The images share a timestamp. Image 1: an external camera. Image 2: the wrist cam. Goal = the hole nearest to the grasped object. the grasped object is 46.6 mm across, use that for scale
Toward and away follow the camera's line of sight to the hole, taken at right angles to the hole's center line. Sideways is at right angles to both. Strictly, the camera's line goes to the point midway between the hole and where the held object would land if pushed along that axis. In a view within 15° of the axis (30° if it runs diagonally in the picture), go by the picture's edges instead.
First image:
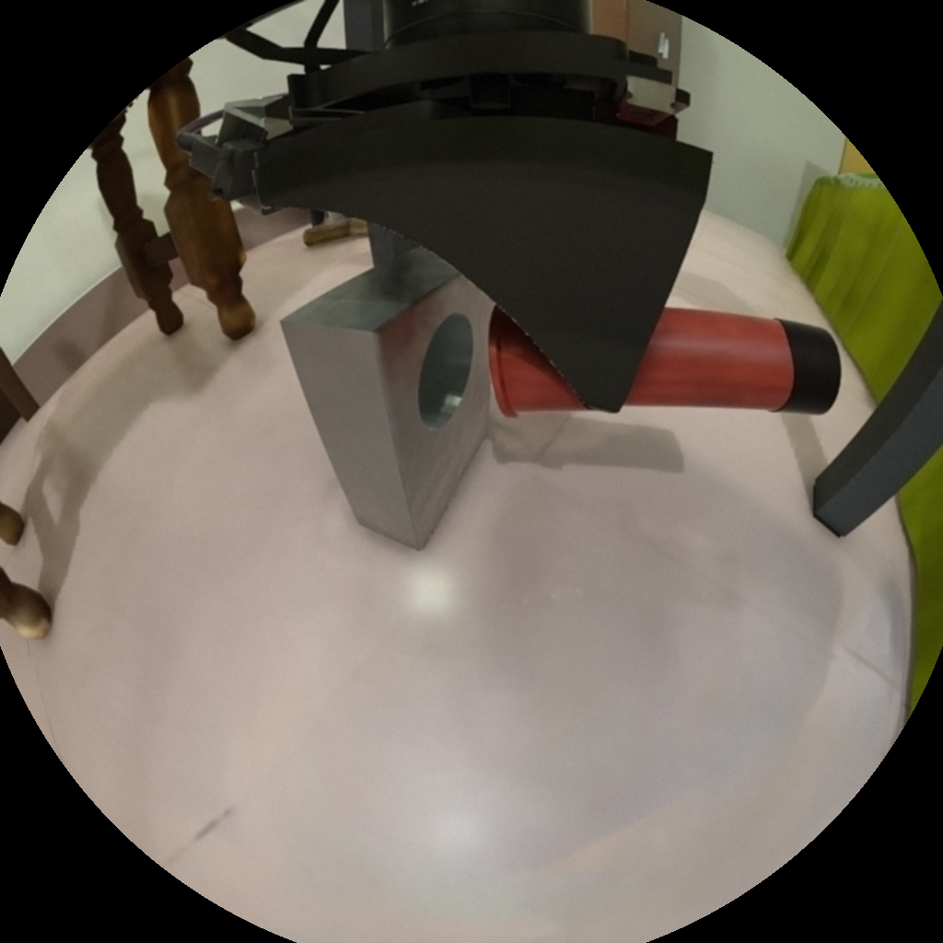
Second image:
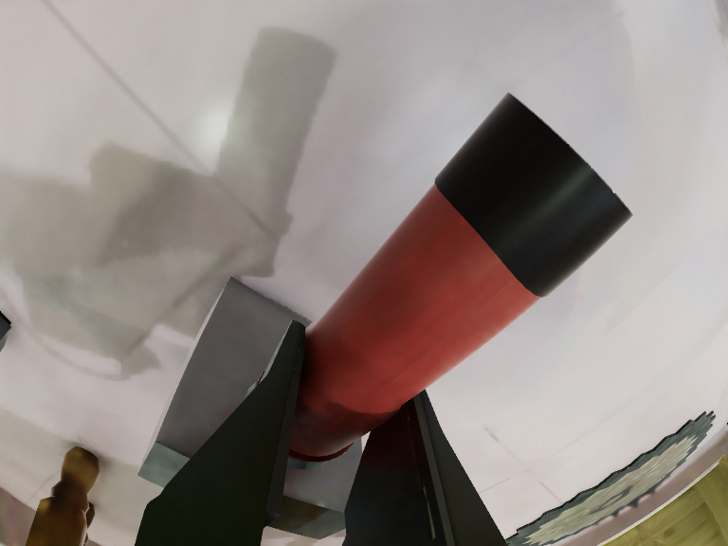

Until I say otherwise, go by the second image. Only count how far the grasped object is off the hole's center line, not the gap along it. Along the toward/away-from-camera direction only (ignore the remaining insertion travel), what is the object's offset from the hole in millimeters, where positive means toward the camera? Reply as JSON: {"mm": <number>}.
{"mm": 10}
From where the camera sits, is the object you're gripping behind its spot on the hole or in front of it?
In front
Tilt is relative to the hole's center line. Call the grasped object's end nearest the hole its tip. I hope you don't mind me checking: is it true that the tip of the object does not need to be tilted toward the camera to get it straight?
No
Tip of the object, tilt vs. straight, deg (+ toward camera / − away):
-17.1°
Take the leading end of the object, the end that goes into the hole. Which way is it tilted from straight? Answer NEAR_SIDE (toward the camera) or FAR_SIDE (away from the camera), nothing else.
FAR_SIDE
